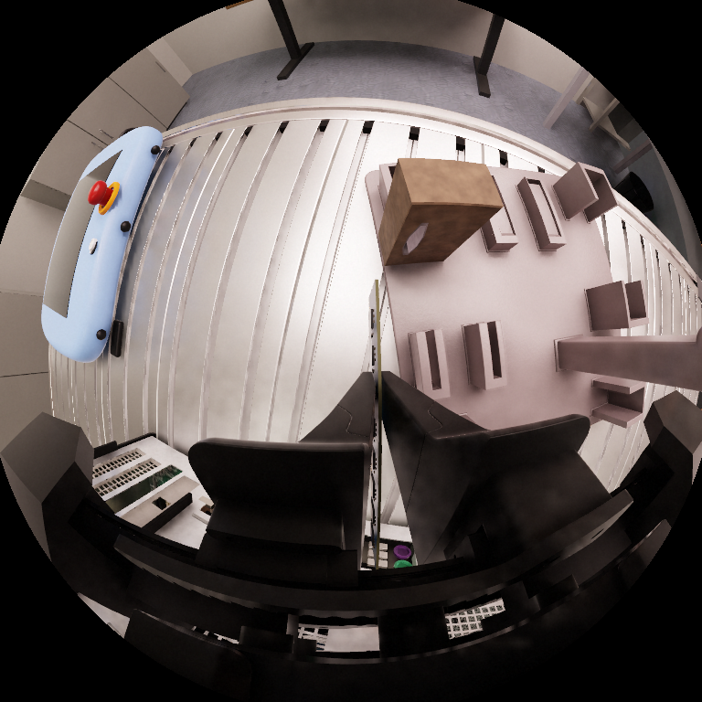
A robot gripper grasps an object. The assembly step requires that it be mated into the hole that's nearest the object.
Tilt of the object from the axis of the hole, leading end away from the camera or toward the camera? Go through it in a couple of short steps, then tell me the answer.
Leading end at [372, 289]
50 mm back along its center line: [375, 405]
If it were straight, that would be at [389, 402]
The difference has a component of 2.2 px toward the camera
At about 0.61 px/mm, that's 2.2 / 0.61 = 3.6 mm
Its back end leans asin(3.6 / 50) = 4° that way, so its leading end points away from the camera
So: away
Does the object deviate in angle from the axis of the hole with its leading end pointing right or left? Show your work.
Leading end at [372, 289]
50 mm back along its center line: [375, 405]
If it were straight, that would be at [389, 402]
The difference has a component of 12.6 px left
At about 2.29 px/mm, that's 12.6 / 2.29 = 5.5 mm
Its back end leans asin(5.5 / 50) = 6° that way, so its leading end points right
So: right
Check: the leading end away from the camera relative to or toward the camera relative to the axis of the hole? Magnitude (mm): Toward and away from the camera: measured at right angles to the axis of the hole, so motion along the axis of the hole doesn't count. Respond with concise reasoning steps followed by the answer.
Leading end at [372, 289], hole at [413, 241]
Gap along the axis ≈ 22.6 mm
Pushed straight in, it lands at [364, 242]
Its miss has a component of 7.0 px toward the camera
Scale that way ≈ 0.8 px/mm
Offset = 7.0 / 0.8 = 8.8 mm
So: toward, 8.8 mm
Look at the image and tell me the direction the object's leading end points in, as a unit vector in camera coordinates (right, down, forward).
[-0.02, -1.00, 0.03]
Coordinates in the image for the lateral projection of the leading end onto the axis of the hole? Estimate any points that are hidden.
[423, 285]
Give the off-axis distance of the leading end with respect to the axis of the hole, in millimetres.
24.4 mm
